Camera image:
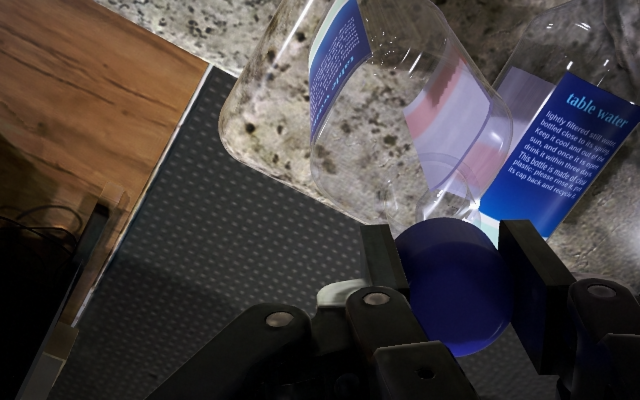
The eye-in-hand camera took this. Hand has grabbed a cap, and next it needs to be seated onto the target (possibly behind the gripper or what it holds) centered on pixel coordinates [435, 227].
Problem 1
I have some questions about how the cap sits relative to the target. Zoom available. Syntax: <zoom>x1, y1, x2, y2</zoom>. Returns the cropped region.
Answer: <zoom>300, 110, 540, 350</zoom>
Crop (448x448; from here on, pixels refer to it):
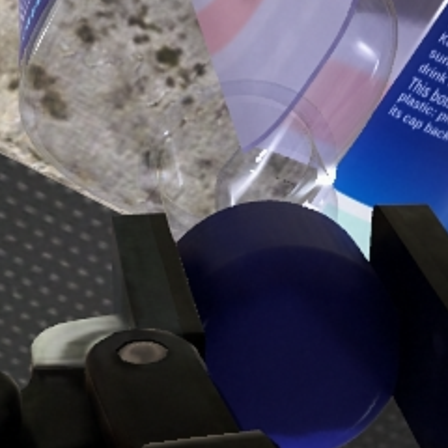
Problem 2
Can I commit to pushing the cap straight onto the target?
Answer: Not yet. Tilt the cap's tail end 4° left and 12° farther from the camera, pivoting on its leading end. Move the cap 2.5 mm right and 4.7 mm closer to the camera. Then slide it straight on.
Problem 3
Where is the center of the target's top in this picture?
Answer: (253, 219)
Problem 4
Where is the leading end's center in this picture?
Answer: (261, 302)
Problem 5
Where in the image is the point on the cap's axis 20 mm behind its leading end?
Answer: (291, 370)
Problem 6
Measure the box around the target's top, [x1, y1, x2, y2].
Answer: [168, 145, 338, 287]
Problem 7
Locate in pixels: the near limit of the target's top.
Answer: (231, 149)
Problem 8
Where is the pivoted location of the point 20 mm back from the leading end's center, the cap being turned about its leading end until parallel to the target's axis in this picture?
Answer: (290, 399)
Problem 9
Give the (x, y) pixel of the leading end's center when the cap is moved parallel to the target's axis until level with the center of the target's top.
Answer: (244, 248)
